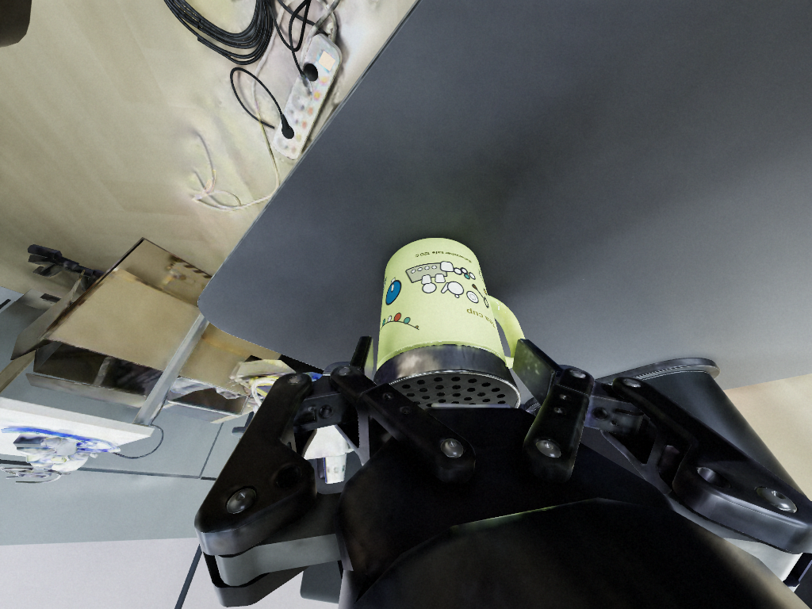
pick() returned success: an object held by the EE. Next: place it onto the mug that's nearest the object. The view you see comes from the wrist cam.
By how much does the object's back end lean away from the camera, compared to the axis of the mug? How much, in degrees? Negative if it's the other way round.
-4.5

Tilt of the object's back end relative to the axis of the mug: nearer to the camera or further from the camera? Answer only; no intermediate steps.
Nearer

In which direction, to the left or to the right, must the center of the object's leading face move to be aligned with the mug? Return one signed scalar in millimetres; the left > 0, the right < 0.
-0.8

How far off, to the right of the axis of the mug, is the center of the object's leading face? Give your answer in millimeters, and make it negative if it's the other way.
-0.8

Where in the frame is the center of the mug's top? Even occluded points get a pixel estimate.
[440, 374]

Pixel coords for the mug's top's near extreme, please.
[437, 341]

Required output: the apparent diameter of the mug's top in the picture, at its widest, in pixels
131

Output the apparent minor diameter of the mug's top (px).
56

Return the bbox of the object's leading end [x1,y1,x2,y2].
[374, 342, 508, 408]

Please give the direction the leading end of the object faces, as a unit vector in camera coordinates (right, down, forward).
[-0.01, -0.72, 0.70]

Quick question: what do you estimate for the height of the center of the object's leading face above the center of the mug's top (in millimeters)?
6.3

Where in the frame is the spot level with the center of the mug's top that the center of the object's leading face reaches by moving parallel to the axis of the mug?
[439, 372]

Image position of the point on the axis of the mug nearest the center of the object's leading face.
[441, 384]

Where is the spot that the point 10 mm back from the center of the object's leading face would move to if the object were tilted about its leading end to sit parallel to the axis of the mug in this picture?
[441, 397]

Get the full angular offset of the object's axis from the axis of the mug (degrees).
4.6
